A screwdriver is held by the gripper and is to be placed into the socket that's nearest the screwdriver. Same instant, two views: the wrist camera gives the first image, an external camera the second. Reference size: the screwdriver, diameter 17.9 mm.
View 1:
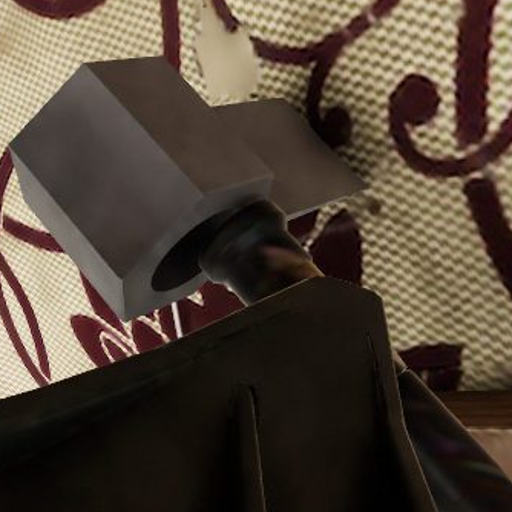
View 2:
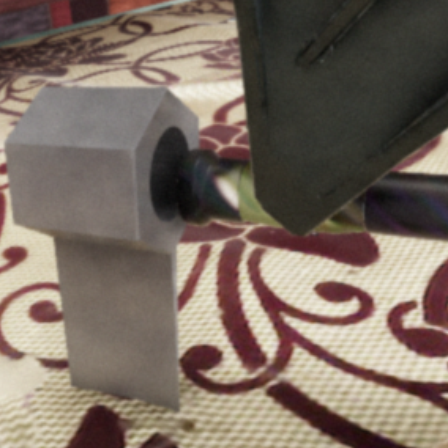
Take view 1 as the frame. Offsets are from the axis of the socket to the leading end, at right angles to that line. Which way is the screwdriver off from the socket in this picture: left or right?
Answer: right
